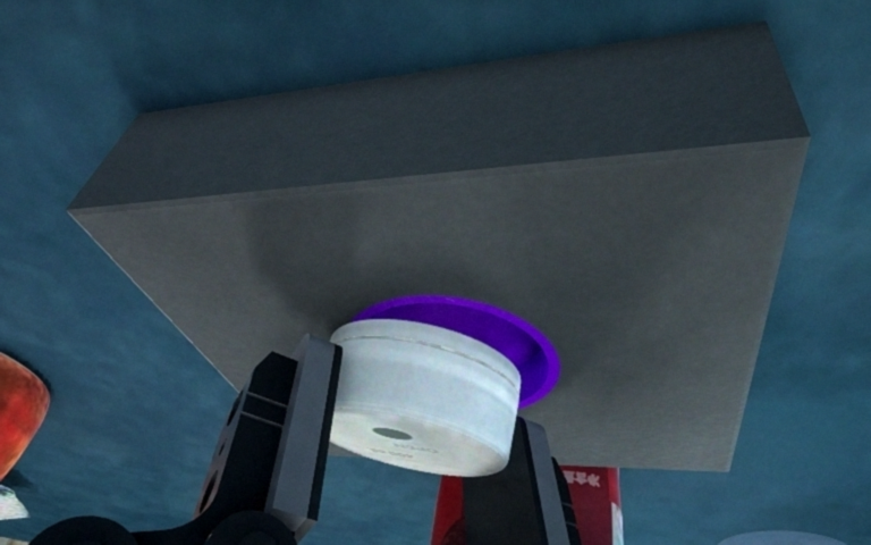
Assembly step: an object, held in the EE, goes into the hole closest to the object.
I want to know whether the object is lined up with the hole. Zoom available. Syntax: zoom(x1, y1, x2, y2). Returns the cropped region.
zoom(220, 115, 650, 545)
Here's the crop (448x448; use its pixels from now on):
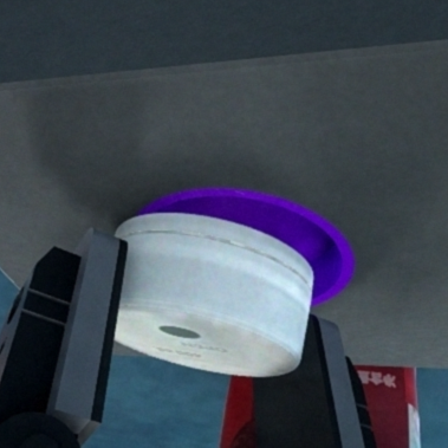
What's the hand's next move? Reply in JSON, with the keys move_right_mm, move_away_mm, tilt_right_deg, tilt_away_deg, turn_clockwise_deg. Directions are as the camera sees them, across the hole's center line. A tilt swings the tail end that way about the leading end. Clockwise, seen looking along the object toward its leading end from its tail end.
{"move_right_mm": 5.1, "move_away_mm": 4.1, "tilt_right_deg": 3, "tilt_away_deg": -10, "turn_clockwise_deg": 0}
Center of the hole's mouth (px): (239, 258)
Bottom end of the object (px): (213, 259)
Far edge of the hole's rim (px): (229, 304)
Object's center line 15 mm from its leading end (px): (196, 332)
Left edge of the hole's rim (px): (138, 240)
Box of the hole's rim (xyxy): [139, 195, 342, 307]
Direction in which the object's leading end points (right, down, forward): [0.21, -0.85, 0.49]
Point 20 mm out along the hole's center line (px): (224, 348)
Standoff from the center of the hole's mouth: 3.7 mm
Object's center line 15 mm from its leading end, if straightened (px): (200, 328)
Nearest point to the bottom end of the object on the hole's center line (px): (236, 273)
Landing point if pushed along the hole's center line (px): (216, 243)
